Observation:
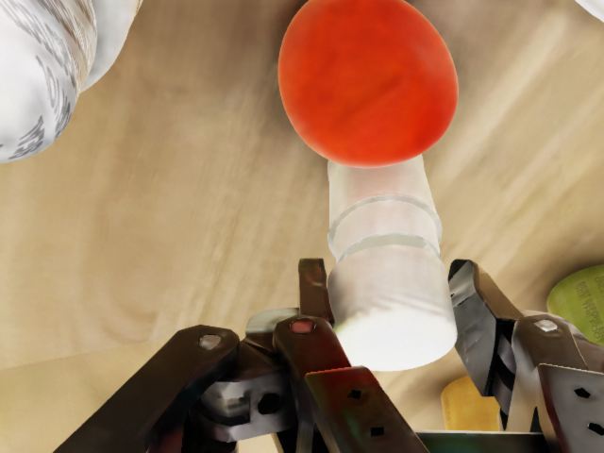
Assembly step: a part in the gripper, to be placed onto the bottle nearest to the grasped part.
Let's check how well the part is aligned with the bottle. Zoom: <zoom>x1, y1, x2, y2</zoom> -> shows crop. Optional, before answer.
<zoom>280, 180, 500, 400</zoom>
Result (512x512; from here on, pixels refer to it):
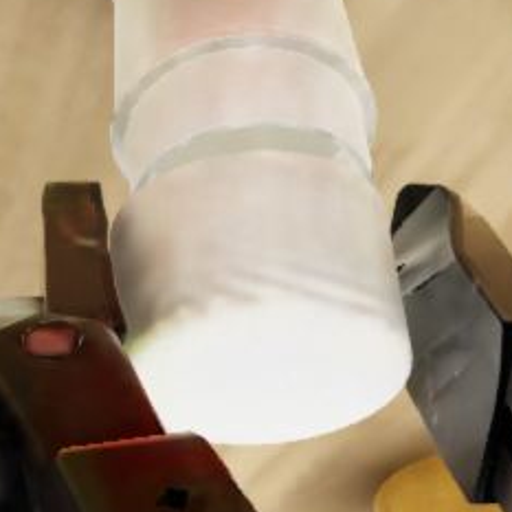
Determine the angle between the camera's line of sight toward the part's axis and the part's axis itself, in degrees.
57°
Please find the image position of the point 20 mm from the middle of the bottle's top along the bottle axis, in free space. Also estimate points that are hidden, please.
(269, 343)
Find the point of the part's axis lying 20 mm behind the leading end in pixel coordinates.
(266, 385)
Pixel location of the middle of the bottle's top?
(252, 207)
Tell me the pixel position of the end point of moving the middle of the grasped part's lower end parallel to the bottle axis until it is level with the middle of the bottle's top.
(243, 210)
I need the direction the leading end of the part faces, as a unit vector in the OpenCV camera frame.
[-0.02, -0.77, 0.63]
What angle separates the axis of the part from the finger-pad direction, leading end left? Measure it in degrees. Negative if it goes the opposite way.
1
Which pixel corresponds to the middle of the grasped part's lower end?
(246, 234)
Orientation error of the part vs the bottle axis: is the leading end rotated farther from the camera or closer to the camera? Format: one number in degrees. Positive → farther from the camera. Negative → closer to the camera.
-6
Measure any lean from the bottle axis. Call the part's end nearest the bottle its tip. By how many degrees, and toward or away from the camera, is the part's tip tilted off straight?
6 degrees, toward the camera.
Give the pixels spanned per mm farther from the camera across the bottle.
5.4
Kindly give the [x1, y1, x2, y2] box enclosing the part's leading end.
[109, 149, 385, 306]
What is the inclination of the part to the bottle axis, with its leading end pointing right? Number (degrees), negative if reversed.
-1
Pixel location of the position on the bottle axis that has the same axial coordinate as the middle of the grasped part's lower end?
(255, 230)
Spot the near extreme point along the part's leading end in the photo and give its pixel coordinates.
(236, 150)
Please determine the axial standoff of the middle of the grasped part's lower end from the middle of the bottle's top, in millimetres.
3.7 mm
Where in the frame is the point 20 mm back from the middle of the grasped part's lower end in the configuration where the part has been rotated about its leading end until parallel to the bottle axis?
(263, 375)
